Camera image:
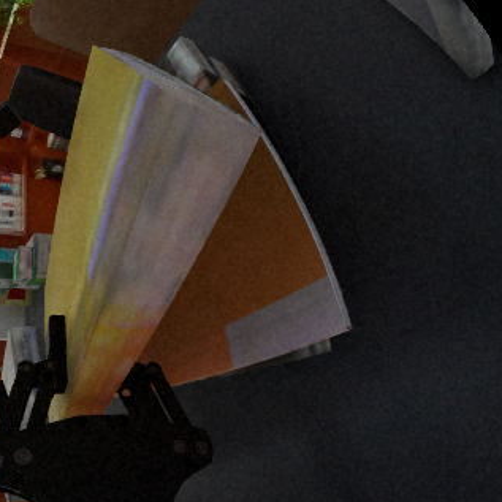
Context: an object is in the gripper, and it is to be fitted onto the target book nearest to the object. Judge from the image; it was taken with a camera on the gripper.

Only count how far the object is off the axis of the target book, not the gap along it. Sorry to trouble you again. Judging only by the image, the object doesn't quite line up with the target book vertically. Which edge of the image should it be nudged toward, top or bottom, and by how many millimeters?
Bottom, 2.3 mm
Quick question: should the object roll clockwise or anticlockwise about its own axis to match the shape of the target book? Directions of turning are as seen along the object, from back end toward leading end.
clockwise
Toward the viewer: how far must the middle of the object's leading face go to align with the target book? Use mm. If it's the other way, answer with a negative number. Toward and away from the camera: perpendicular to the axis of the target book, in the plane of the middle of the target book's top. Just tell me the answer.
-14.3
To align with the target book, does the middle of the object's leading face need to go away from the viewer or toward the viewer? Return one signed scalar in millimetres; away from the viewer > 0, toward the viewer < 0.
14.3
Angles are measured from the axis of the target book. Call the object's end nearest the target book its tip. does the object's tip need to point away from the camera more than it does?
yes
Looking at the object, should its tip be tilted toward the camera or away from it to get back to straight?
away
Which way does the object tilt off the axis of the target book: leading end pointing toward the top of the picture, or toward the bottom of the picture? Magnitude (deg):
0 deg
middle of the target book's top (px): (154, 270)
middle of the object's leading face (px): (100, 262)
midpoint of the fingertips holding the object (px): (84, 332)
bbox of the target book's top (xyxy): [84, 75, 347, 400]
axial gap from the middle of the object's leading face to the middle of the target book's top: 46.1 mm
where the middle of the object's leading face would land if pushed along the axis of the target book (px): (167, 268)
